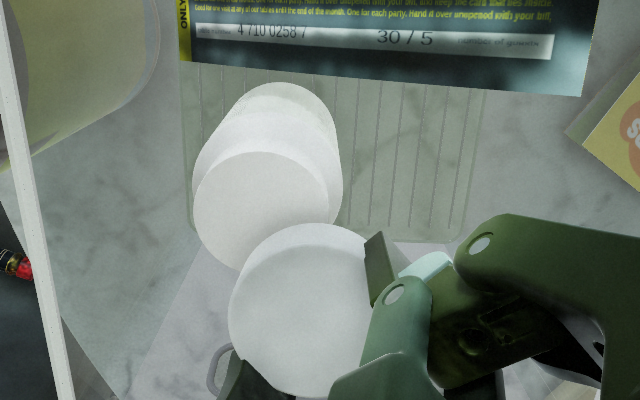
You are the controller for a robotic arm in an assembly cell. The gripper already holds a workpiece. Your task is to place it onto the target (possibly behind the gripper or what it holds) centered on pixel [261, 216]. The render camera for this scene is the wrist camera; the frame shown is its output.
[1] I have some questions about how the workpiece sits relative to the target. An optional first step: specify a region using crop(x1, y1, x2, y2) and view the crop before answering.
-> crop(130, 20, 510, 400)
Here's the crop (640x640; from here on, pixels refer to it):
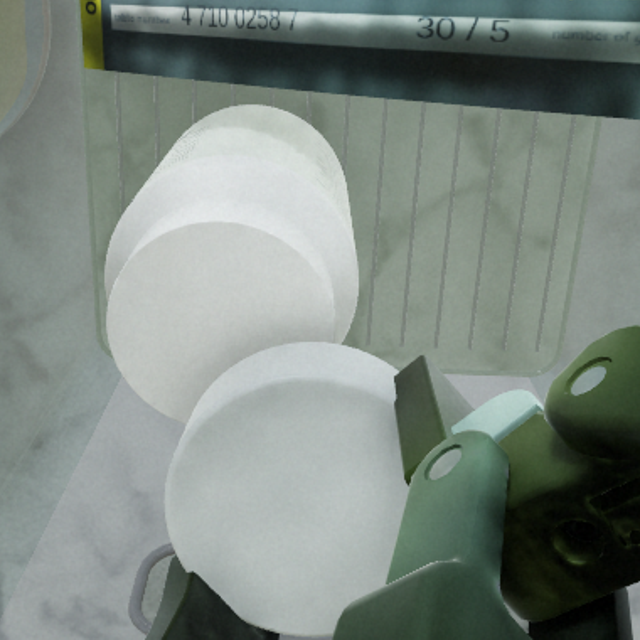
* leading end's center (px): x=313, y=468
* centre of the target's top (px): x=221, y=331
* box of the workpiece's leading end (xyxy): [181, 341, 445, 583]
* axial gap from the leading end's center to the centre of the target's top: 0.011 m
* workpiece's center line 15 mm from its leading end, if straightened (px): x=313, y=521
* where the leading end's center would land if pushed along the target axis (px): x=313, y=435
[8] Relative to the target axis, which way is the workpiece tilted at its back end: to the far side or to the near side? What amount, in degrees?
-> near side, 6 degrees
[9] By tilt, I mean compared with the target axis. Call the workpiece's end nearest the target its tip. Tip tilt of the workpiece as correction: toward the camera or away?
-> As correction, the tip should be tilted 6° toward the camera.
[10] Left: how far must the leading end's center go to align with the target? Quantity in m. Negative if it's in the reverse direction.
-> 0.019
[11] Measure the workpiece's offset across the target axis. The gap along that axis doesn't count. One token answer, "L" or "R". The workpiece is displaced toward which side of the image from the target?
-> R
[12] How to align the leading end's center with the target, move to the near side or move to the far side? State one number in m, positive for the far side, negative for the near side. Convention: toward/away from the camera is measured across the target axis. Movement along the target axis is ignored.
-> -0.019
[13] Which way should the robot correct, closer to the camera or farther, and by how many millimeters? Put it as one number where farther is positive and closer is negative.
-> -19 mm
